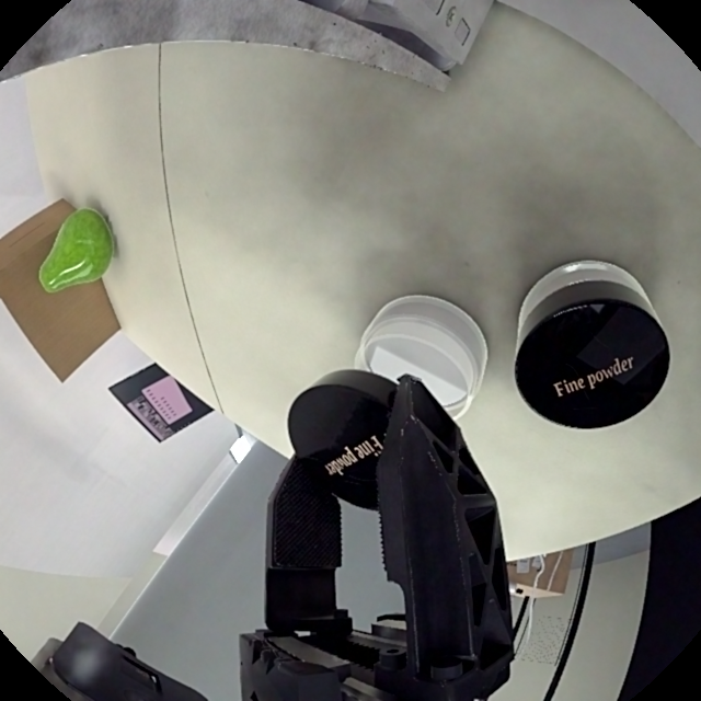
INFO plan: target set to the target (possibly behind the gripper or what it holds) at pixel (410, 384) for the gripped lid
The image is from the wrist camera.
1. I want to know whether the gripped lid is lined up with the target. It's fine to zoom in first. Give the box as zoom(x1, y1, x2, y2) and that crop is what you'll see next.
zoom(240, 250, 540, 550)
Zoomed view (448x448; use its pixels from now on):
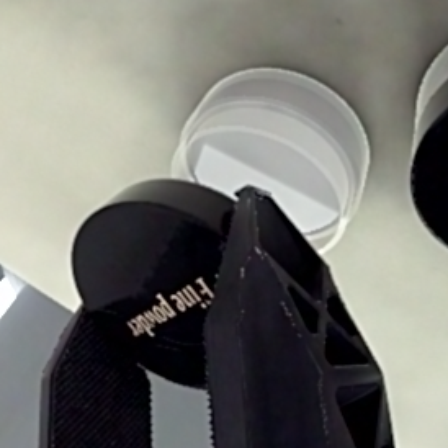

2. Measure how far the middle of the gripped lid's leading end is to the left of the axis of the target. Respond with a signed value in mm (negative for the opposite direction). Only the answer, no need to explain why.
5.1

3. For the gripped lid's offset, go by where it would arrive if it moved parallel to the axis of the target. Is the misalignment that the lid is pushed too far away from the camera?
Yes

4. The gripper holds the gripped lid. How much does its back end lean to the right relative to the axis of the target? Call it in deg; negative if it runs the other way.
-6

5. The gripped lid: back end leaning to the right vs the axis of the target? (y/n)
no

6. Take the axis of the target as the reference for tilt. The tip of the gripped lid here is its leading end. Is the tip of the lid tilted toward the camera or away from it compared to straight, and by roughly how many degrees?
Away from the camera, 17°

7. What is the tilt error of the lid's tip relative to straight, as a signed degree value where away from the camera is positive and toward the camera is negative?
+17°
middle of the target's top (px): (254,201)
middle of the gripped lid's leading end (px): (190,279)
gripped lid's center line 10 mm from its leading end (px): (170,306)
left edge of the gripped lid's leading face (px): (99,221)
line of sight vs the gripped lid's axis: 47 deg
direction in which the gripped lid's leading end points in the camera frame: [0.48, -0.37, 0.79]
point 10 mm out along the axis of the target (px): (240,230)
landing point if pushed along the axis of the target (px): (233,200)
